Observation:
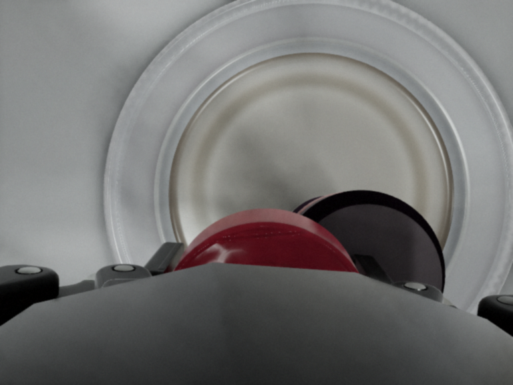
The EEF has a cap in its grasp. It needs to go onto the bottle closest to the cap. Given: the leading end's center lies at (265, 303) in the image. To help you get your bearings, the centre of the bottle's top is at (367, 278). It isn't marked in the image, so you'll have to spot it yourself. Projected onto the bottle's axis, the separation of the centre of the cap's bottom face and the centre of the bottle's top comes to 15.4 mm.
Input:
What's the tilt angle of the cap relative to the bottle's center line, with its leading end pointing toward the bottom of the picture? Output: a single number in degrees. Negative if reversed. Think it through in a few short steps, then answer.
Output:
Leading end at (265, 303)
10 mm back along its center line: (265, 315)
If it were straight, that would be at (265, 310)
The difference has a component of 5.3 px toward the bottom of the picture
At about 4.16 px/mm, that's 5.3 / 4.16 = 1.3 mm
Its tail end leans asin(1.3 / 10) = 7° that way, so its leading end points toward the top of the picture
Answer: -7
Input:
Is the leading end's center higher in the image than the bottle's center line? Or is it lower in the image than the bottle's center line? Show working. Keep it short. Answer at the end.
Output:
Leading end at (265, 303), bottle at (367, 278)
Gap along the axis ≈ 15.4 mm
Pushed straight on, it lands at (266, 293)
Its miss has a component of 15.7 px toward the bottom of the picture
Scale that way ≈ 3.54 px/mm
Offset = 15.7 / 3.54 = 4.4 mm
Answer: Lower
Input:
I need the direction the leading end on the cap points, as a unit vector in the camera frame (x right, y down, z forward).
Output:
[0.02, -0.11, 0.99]
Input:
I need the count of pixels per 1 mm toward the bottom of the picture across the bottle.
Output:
3.5
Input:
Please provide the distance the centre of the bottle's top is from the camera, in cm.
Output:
17.2 cm
